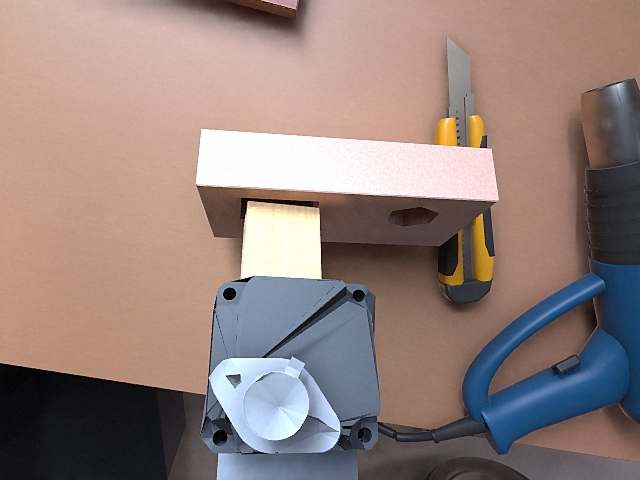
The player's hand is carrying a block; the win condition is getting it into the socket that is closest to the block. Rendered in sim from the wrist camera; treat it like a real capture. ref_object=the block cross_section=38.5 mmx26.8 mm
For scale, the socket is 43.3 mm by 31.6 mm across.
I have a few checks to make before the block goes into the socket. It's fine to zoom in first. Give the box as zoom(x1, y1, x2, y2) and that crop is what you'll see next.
zoom(190, 180, 380, 370)
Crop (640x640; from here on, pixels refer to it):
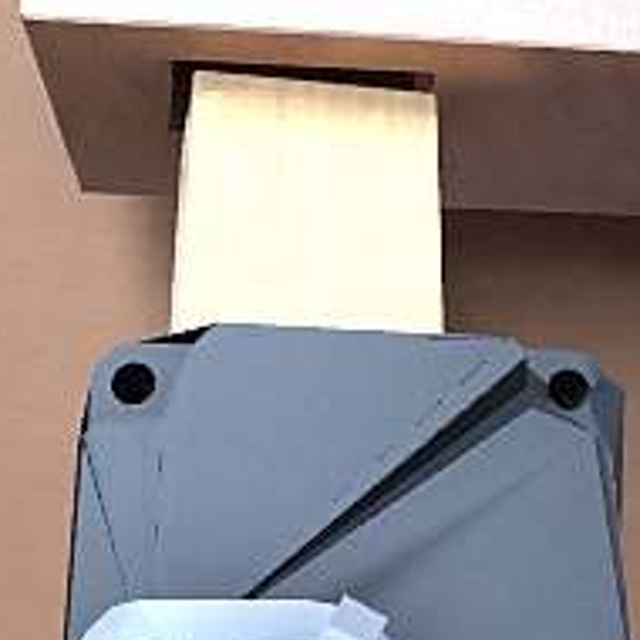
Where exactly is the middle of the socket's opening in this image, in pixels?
[295, 104]
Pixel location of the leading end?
[305, 123]
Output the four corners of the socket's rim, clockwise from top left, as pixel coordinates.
[157, 58], [436, 72], [414, 143], [168, 132]
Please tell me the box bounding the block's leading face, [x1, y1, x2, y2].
[181, 68, 437, 171]
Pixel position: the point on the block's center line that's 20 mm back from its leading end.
[303, 231]
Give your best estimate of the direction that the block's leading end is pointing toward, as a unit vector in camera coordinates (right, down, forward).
[-0.03, -0.89, 0.46]
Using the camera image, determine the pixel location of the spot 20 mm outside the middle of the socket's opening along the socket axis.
[291, 218]
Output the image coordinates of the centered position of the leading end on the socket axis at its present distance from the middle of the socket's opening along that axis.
[294, 123]
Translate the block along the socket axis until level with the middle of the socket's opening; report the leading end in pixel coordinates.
[306, 104]
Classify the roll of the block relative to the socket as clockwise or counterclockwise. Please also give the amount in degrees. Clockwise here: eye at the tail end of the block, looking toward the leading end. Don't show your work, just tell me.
Clockwise, 6 degrees
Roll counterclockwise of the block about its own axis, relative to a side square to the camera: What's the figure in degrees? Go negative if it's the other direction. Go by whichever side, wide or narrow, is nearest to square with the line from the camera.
-8
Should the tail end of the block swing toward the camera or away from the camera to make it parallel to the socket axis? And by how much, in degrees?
Away, 9 degrees
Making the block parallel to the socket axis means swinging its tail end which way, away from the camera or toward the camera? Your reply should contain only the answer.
Away
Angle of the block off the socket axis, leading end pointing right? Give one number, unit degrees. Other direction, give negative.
-1
